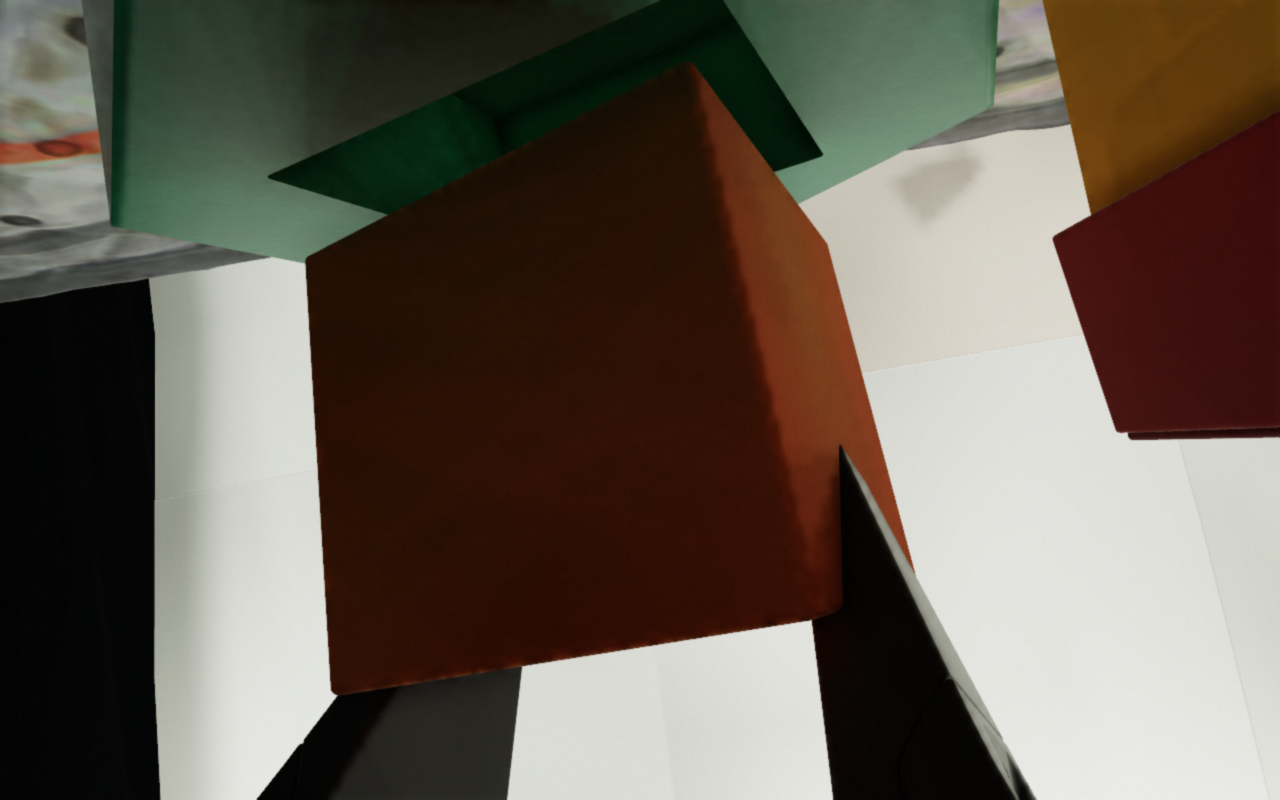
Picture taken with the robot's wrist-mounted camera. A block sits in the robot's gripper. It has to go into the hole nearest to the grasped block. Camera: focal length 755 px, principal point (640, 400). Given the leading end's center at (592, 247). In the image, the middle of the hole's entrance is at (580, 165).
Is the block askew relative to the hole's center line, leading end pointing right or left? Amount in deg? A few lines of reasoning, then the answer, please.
Leading end at (592, 247)
50 mm back along its center line: (650, 580)
If it were straight, that would be at (651, 575)
The difference has a component of 1.1 px left
At about 7.09 px/mm, that's 1.1 / 7.09 = 0.2 mm
Its tail end leans asin(0.2 / 50) = 0° that way
Answer: 0 deg
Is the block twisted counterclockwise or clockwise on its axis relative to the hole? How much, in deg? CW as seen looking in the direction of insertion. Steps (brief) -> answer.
Across its leading end, its midline runs from (445, 310) to (775, 170)
Matched to the hole, that would run from (441, 309) to (777, 172)
So it's rolled about 2° counterclockwise
Answer: Counterclockwise, 2 deg
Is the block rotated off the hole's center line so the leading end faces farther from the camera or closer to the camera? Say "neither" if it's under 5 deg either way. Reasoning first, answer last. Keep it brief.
If it were straight, the block would be seen about 74° from end-on
It's seen about 63° from end-on
Its tail end leans 74 - 63 = 11° closer to the camera, so its leading end points farther from the camera
Answer: Farther
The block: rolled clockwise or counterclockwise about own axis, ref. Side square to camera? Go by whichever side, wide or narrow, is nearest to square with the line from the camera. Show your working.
Across its leading end, its midline runs from (445, 310) to (775, 170)
Square to the camera, that would run from (400, 280) to (782, 216)
So it's rolled about 27° counterclockwise
Answer: Counterclockwise
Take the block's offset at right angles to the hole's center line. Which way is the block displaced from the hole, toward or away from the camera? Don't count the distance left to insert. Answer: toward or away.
away
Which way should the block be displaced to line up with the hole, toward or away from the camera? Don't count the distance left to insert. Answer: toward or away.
toward
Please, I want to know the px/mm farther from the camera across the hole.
2.7
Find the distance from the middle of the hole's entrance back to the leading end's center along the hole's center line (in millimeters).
10.1 mm
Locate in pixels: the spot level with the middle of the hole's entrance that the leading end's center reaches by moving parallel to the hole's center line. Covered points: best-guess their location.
(581, 183)
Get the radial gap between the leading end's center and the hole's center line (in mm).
7.3 mm
